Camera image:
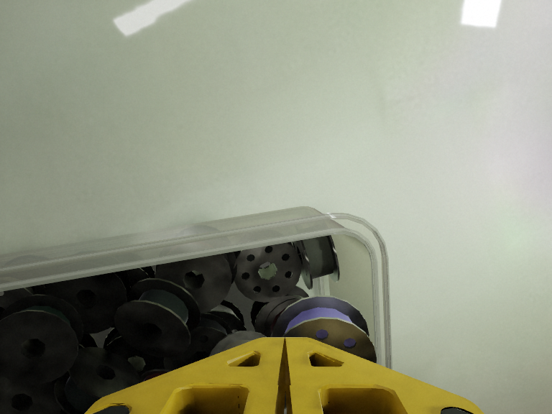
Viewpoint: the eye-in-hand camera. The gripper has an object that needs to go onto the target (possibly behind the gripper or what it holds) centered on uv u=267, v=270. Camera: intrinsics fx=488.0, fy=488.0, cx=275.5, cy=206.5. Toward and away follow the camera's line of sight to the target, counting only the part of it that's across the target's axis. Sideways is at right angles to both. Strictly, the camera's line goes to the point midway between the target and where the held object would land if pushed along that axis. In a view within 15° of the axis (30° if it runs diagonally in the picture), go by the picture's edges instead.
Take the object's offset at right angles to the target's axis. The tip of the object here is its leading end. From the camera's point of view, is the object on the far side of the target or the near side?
The near side
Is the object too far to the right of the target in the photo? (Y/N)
Y
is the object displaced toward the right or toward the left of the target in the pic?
toward the right
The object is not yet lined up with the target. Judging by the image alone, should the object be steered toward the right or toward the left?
Toward the left
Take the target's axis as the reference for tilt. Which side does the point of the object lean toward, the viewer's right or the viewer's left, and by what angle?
The viewer's right, 11°
